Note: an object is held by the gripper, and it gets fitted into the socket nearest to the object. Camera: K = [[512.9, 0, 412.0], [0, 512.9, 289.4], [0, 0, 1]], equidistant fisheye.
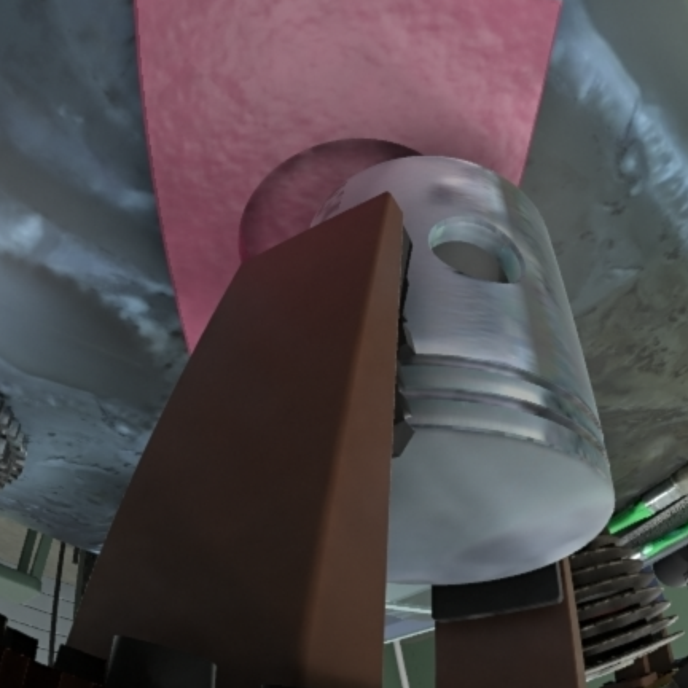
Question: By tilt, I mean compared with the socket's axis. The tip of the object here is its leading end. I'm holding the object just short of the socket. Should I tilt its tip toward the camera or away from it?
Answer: Toward the camera.

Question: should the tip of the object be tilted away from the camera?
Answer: no

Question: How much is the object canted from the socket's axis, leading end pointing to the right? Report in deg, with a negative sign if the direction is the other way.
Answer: 13

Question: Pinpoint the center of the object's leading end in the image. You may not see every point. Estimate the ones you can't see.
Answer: (428, 269)

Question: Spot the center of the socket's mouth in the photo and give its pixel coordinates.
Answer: (354, 245)

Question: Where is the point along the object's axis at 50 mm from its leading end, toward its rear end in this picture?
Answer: (423, 464)

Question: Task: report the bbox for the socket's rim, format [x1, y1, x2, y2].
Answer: [238, 138, 466, 329]

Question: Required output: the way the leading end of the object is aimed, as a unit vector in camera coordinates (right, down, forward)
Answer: [0.04, -0.65, 0.76]

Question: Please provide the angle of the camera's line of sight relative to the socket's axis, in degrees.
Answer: 36°

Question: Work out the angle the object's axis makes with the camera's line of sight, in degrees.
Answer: 38°

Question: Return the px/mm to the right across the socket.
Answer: 4.1

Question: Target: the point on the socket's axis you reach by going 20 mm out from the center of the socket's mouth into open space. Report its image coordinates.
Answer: (364, 299)

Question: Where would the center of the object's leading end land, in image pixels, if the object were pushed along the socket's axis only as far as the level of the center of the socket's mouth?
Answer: (415, 234)
